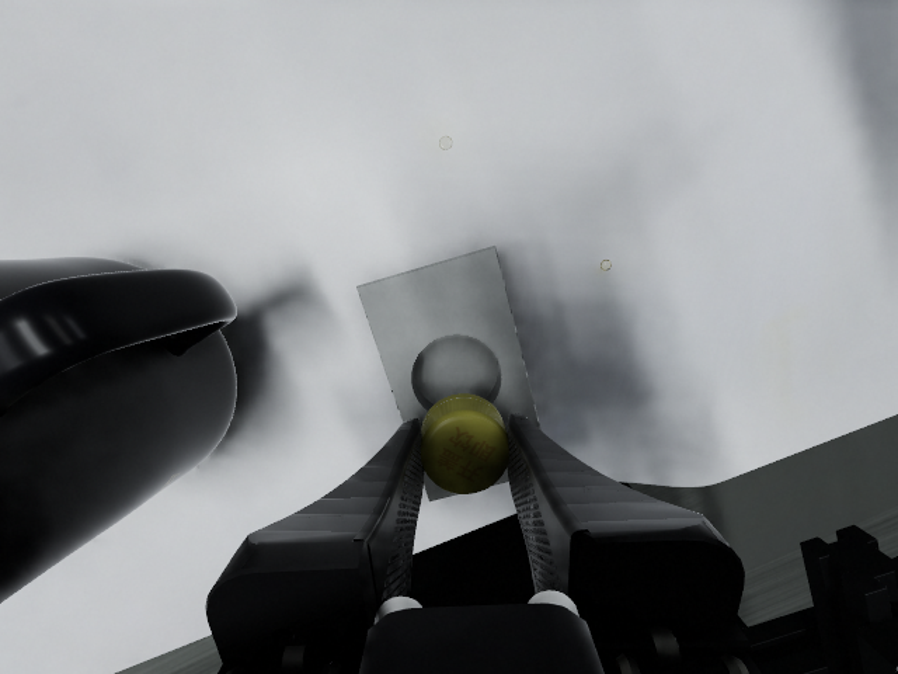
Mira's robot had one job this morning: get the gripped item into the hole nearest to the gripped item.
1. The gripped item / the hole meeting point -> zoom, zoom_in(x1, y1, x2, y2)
zoom_in(310, 290, 580, 560)
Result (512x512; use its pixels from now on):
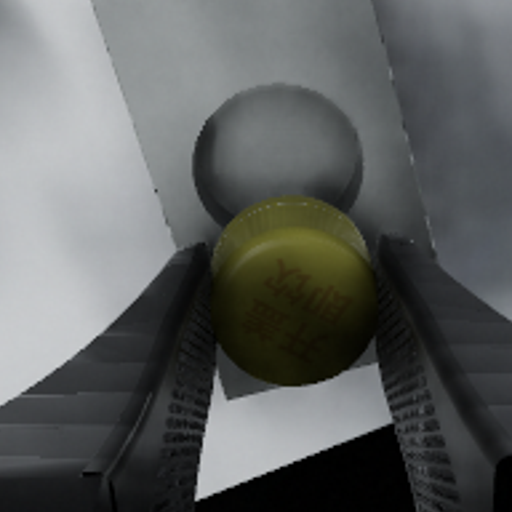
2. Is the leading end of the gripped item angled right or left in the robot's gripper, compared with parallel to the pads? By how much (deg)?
1° left
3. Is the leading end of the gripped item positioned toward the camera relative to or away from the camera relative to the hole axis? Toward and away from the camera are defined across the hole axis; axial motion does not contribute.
Away
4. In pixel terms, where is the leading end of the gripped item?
[290, 269]
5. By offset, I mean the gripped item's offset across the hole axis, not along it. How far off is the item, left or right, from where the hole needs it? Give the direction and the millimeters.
1 mm right
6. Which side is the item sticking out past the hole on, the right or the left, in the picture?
right
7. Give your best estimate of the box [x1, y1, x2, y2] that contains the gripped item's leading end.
[211, 194, 369, 340]
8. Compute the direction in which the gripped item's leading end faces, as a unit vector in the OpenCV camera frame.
[-0.01, -0.18, 0.98]
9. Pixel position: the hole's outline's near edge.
[271, 83]
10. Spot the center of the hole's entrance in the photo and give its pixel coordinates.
[278, 167]
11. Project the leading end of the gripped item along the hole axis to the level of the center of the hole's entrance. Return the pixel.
[289, 256]
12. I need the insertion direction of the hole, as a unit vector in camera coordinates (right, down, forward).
[0.00, -0.21, 0.98]
